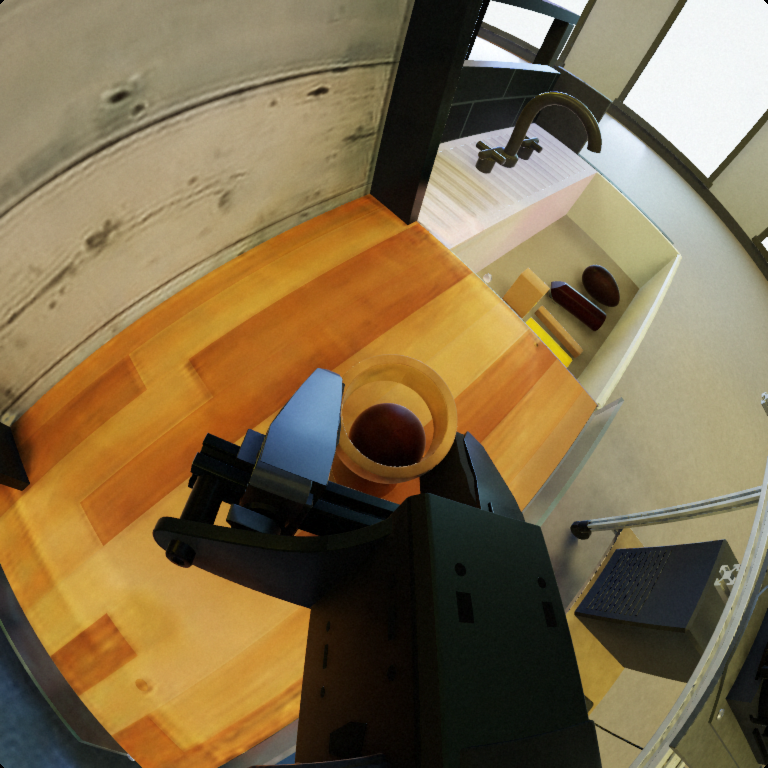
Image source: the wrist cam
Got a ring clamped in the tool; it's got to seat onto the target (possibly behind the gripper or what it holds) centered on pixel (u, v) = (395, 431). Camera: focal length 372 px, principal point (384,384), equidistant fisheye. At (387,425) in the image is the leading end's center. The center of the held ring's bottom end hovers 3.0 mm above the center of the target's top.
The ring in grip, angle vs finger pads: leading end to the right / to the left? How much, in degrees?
Right, 13°

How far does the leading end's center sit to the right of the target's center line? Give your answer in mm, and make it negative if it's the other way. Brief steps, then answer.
Leading end at (387,425), target at (395,431)
Gap along the axis ≈ 3.0 mm
Pushed straight on, it lands at (385,427)
Its miss has a component of 9.9 px to the left
Scale that way ≈ 2.75 px/mm
Offset = 9.9 / 2.75 = 3.6 mm
=> -3.6

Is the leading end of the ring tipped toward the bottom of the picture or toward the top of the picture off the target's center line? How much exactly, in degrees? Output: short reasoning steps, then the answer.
Leading end at (387,425)
10 mm back along its center line: (392,417)
If it were straight, that would be at (393,417)
The difference has a component of 0.5 px toward the bottom of the picture
At about 2.95 px/mm, that's 0.5 / 2.95 = 0.2 mm
Its top leans asin(0.2 / 10) = 1° that way, so its leading end points toward the top of the picture
=> Up, 1°

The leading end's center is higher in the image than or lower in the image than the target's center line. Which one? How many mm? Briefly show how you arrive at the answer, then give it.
Leading end at (387,425), target at (395,431)
Gap along the axis ≈ 3.0 mm
Pushed straight on, it lands at (385,427)
Its miss has a component of 2.8 px toward the top of the picture
Scale that way ≈ 2.7 px/mm
Offset = 2.8 / 2.7 = 1.0 mm
=> Higher, 1.0 mm

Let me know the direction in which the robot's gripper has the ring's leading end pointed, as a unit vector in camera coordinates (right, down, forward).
[-0.17, 0.36, 0.92]

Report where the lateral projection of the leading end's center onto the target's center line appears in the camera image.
(397,428)
